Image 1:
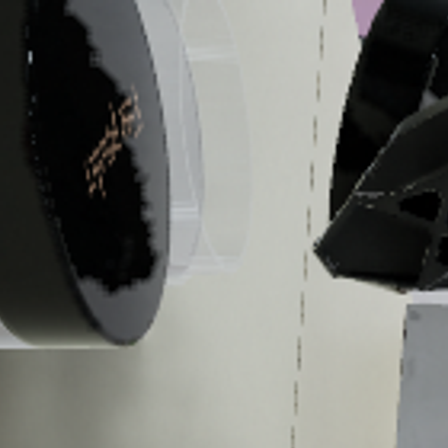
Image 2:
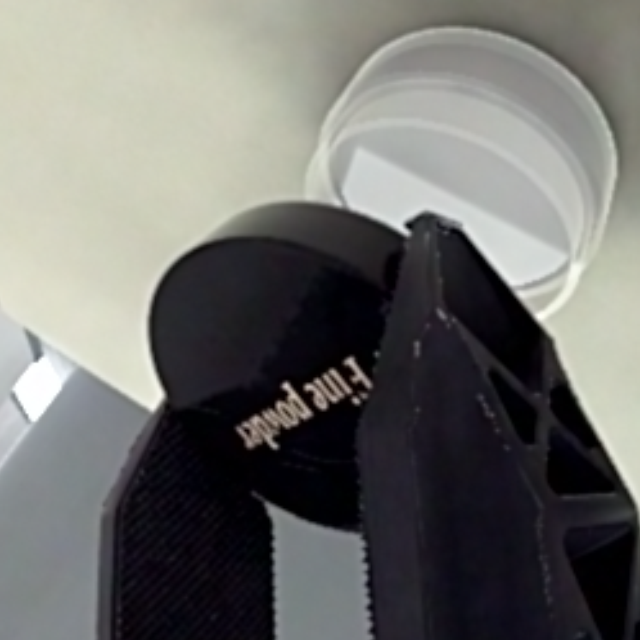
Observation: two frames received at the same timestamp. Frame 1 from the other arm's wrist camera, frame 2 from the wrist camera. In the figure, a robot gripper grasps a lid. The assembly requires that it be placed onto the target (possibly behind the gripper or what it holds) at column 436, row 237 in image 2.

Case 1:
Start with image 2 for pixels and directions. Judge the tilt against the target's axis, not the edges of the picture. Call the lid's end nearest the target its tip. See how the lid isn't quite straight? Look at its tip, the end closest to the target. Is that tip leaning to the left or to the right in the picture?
Right
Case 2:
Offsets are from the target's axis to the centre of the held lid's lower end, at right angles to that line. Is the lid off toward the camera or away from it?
away
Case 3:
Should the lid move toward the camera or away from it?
toward
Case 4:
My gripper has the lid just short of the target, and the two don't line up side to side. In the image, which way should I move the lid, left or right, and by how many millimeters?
Right, 5 mm
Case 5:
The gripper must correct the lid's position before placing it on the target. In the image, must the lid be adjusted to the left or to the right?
To the right
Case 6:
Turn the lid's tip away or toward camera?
toward
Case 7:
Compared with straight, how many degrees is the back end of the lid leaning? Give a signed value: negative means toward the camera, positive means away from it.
-17°
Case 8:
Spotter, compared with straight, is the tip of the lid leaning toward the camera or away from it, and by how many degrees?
Away from the camera, 17°
